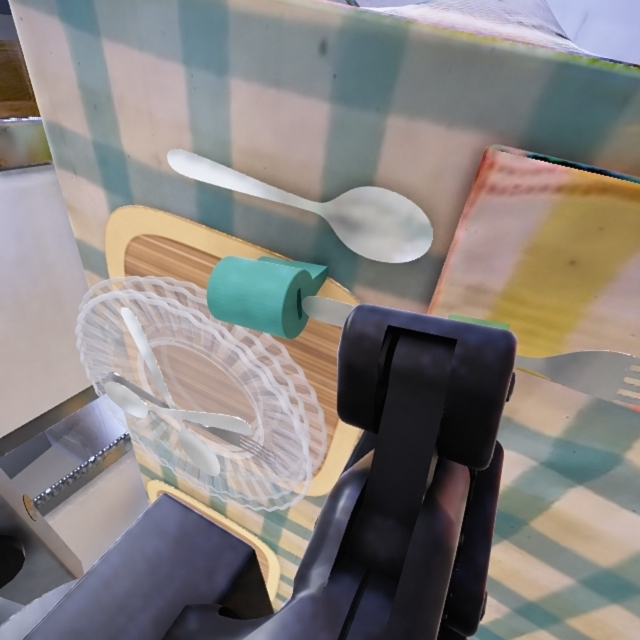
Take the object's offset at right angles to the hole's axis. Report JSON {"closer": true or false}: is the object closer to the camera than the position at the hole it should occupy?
{"closer": true}
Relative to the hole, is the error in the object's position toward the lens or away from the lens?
Toward the lens
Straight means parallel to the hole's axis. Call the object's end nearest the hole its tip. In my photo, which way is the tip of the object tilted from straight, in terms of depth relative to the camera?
Away from the camera
